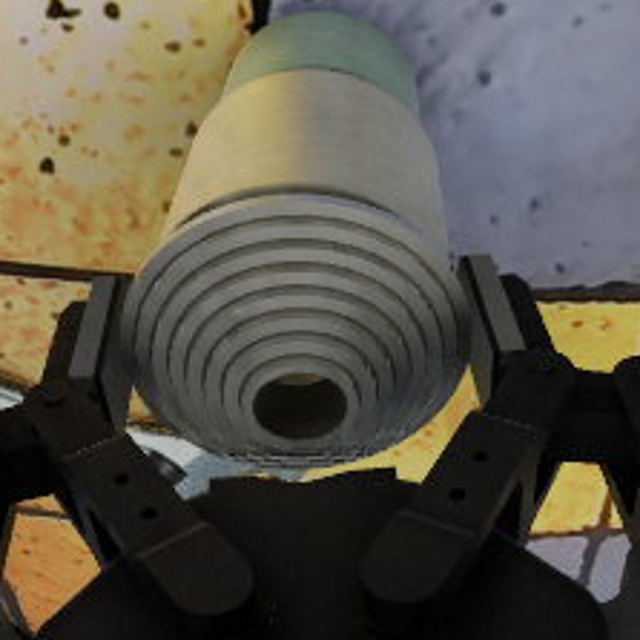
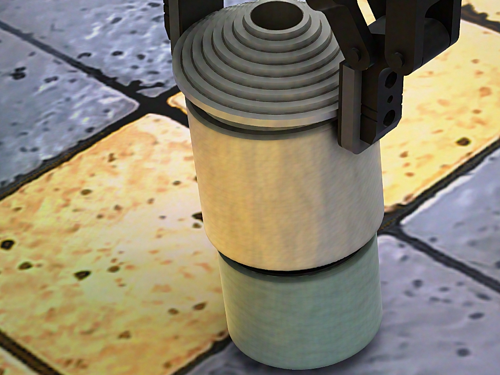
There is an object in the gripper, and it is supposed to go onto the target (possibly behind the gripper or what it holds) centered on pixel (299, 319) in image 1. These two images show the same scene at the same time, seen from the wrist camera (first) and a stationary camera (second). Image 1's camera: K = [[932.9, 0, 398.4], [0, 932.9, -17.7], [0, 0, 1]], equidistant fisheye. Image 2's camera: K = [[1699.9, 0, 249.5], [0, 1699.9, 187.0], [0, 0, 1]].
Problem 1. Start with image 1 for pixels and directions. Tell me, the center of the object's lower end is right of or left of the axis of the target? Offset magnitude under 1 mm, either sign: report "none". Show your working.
Leading end at (296, 341), target at (299, 319)
Gap along the axis ≈ 7.5 mm
Pushed straight on, it lands at (298, 319)
Its miss has a component of 0.8 px left
Scale that way ≈ 4.54 px/mm
Offset = 0.8 / 4.54 = 0.2 mm
Answer: none
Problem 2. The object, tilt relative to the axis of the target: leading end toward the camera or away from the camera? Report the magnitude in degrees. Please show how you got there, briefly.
If it were straight, the object would be seen about 41° from end-on
It's seen about 39° from end-on
Its tail end leans 41 - 39 = 2° toward the camera, so its leading end points away from the camera
Answer: 2° away
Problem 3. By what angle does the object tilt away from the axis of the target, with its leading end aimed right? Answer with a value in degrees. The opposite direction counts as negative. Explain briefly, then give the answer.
Leading end at (296, 341)
20 mm back along its center line: (300, 404)
If it were straight, that would be at (290, 406)
The difference has a component of 9.3 px right
At about 5.1 px/mm, that's 9.3 / 5.1 = 1.8 mm
Its tail end leans asin(1.8 / 20) = 5° that way, so its leading end points left
Answer: -5
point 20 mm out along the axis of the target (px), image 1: (293, 380)
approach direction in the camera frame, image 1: [-0.03, -0.32, 0.95]
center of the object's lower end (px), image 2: (277, 64)
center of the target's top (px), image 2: (279, 82)
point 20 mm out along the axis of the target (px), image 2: (274, 34)
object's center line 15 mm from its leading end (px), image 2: (276, 29)
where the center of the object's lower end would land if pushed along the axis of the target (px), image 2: (279, 82)
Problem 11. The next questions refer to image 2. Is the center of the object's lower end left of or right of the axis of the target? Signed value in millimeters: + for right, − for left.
-0.2
